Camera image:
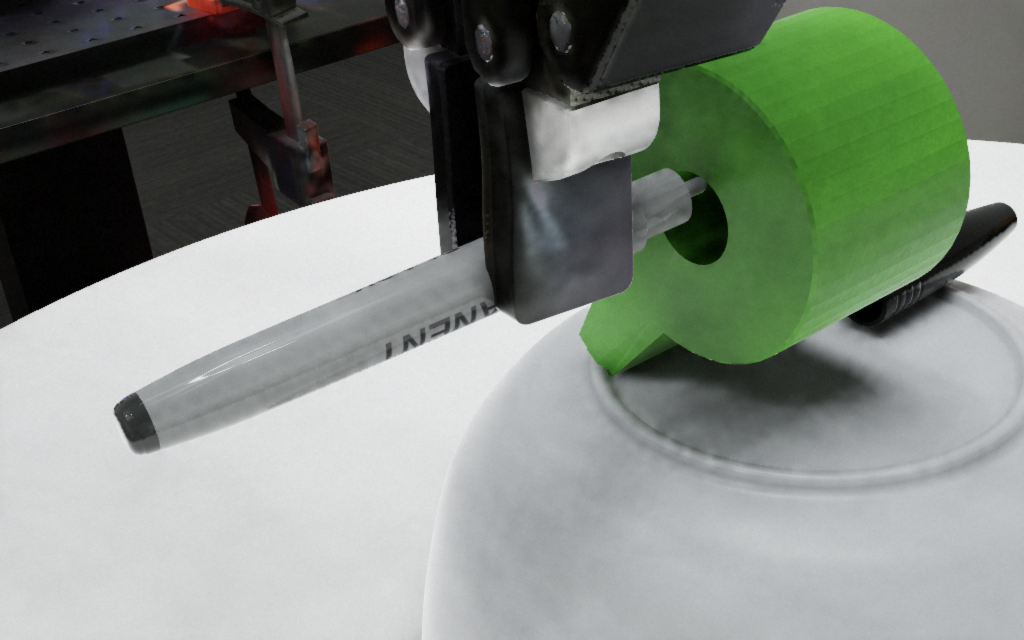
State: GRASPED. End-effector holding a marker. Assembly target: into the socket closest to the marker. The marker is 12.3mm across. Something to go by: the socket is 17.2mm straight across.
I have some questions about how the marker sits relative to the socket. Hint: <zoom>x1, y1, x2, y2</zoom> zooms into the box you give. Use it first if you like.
<zoom>550, 100, 820, 370</zoom>
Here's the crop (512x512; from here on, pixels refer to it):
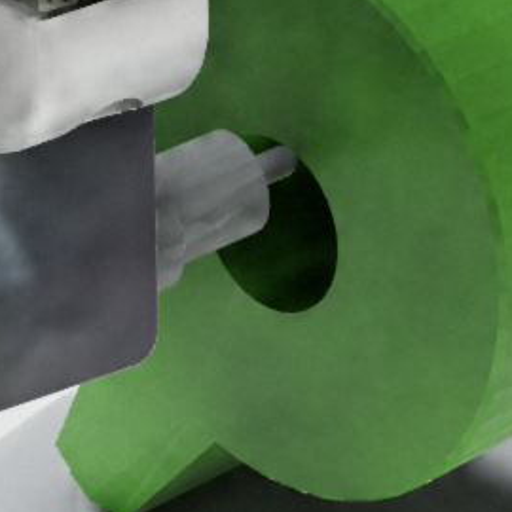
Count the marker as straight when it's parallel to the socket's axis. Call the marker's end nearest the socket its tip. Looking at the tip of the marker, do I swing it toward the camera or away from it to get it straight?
Away
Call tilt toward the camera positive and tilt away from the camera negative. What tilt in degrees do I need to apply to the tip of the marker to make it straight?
-8°
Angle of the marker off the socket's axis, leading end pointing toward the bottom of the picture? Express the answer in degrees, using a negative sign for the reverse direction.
0
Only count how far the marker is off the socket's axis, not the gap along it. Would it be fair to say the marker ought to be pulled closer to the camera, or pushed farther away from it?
pushed
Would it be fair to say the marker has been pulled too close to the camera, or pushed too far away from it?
pulled
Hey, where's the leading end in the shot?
(294, 156)
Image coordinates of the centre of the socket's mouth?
(268, 224)
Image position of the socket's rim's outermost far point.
(213, 246)
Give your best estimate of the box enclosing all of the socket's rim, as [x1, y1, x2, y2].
[203, 133, 337, 312]
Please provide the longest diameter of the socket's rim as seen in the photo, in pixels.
186
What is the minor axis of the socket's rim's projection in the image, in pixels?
121
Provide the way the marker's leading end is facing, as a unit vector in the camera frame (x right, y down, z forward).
[0.84, -0.38, 0.39]
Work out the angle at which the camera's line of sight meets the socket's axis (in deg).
50
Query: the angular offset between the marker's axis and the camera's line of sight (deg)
57
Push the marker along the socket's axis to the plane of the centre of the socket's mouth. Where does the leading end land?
(300, 153)
